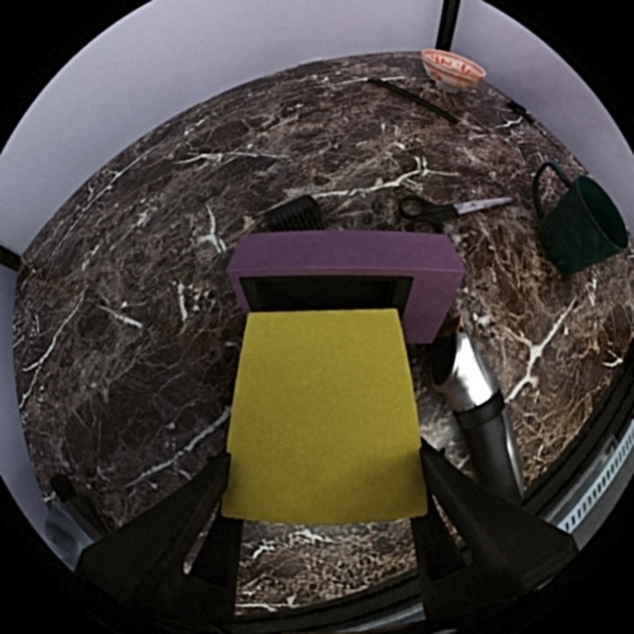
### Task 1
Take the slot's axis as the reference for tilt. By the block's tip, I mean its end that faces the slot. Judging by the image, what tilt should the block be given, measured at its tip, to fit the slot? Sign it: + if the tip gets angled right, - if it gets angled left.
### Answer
3.1°

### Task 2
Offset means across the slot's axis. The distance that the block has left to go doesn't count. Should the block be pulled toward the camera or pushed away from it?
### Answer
pulled

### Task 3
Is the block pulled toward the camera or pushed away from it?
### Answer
pushed
